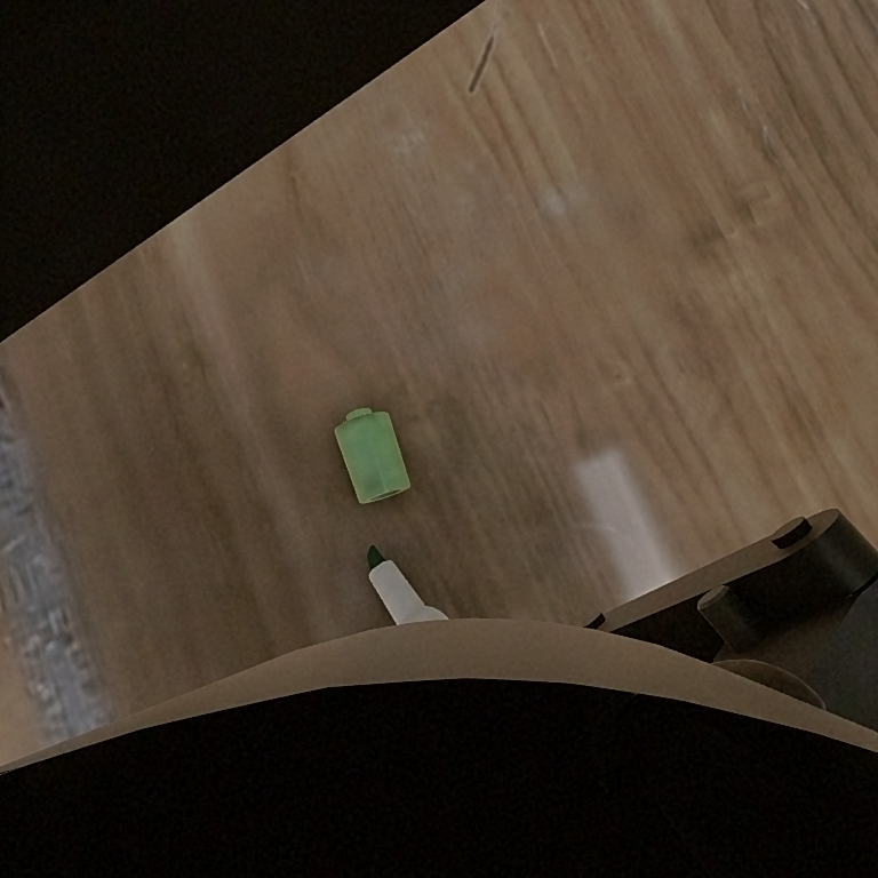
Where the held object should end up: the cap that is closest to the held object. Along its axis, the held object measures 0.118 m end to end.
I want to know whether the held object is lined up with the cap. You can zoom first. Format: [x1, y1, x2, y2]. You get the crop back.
[250, 430, 450, 630]
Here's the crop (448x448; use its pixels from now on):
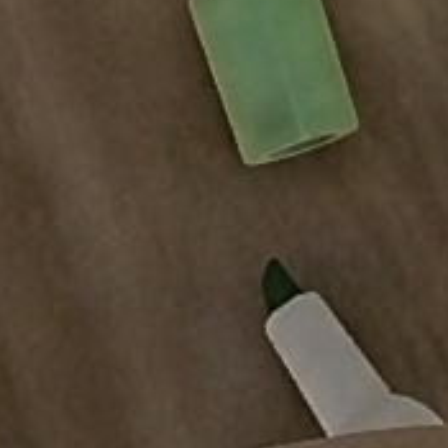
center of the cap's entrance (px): x=302, y=145
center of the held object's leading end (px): x=266, y=264
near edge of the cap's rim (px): x=302, y=141
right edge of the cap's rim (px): x=337, y=134
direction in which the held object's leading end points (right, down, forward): [-0.57, -0.73, 0.37]
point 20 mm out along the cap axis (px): x=351, y=292
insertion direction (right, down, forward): [-0.33, -0.93, 0.16]
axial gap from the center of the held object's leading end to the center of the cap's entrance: 13.0 mm
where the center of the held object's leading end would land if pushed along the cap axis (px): x=236, y=168
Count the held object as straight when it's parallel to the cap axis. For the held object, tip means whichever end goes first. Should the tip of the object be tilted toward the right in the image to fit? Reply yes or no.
yes
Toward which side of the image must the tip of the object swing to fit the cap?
Right
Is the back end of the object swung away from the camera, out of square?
No
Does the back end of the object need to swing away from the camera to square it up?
Yes
